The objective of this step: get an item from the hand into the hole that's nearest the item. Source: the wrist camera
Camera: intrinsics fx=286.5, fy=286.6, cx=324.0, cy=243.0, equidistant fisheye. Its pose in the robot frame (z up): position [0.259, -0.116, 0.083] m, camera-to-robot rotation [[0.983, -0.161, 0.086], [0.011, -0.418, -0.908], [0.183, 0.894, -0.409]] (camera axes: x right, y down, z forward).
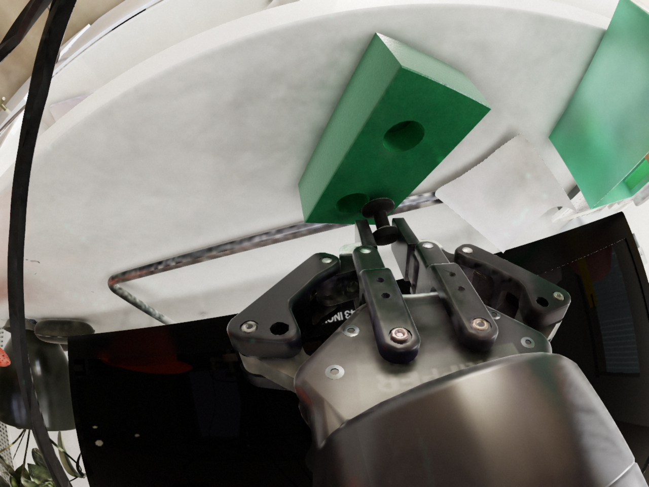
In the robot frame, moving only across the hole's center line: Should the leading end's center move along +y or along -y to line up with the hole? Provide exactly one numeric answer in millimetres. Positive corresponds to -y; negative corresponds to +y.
0.9

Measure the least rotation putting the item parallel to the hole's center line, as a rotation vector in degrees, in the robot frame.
[-2, 0, 0]

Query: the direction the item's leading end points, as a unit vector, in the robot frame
[0.00, 0.04, -1.00]

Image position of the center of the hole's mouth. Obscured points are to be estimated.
(352, 203)

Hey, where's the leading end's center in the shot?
(377, 206)

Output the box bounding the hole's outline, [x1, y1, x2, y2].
[335, 193, 369, 212]

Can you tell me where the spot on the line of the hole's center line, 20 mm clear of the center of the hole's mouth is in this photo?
(360, 233)

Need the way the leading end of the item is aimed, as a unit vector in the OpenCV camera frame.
[-0.18, -0.91, 0.37]

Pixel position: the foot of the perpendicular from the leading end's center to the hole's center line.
(354, 210)

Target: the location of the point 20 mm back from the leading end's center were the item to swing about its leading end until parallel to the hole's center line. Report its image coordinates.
(386, 236)

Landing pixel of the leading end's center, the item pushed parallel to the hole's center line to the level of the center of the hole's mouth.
(375, 199)

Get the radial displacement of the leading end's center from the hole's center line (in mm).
13.7 mm

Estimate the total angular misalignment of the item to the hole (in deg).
2°
